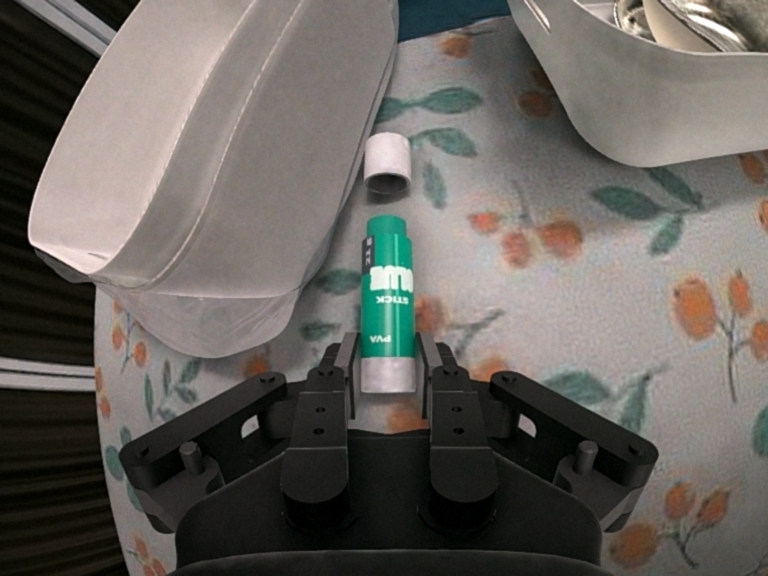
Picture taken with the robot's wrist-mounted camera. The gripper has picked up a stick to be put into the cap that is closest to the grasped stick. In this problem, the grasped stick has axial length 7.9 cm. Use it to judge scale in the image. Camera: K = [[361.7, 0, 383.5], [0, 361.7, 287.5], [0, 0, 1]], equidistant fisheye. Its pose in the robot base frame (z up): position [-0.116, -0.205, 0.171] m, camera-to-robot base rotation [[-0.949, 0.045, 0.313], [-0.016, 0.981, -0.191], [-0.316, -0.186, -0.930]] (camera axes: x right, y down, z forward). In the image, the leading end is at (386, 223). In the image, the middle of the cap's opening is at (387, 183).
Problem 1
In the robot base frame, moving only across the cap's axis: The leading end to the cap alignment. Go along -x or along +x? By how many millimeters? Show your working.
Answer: Move right ≈ 0.1 mm, along [-0.95, 0.00, -0.31]
Move farther from the camera ≈ 2.2 mm, along [0.31, 0.00, -0.95]
x: 0.1 × -0.95 + 2.2 × 0.31 = 0.6 mm
Final answer: +x, 0.6 mm
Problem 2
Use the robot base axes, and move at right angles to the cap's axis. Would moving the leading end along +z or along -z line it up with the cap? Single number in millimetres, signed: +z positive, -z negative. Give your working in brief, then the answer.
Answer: Move right ≈ 0.1 mm, along [-0.95, 0.00, -0.31]
Move farther from the camera ≈ 2.2 mm, along [0.31, 0.00, -0.95]
z: 0.1 × -0.31 + 2.2 × -0.95 = -2.1 mm
Final answer: -2.1
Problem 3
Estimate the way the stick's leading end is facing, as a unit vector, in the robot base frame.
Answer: [0.05, -1.00, -0.07]
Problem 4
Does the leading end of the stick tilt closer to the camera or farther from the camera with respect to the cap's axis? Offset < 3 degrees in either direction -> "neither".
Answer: farther
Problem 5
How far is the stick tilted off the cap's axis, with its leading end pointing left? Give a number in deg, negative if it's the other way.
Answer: 1
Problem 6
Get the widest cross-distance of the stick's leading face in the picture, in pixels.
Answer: 40 px
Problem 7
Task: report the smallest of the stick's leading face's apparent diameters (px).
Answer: 17 px
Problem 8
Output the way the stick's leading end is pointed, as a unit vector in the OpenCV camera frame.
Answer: [-0.01, -0.96, 0.27]
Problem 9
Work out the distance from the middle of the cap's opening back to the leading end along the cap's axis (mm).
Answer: 23.1 mm
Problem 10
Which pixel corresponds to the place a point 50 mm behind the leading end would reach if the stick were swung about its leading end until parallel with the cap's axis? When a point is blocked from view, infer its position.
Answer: (385, 327)
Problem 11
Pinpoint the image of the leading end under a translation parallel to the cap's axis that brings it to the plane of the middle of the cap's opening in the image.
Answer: (387, 181)
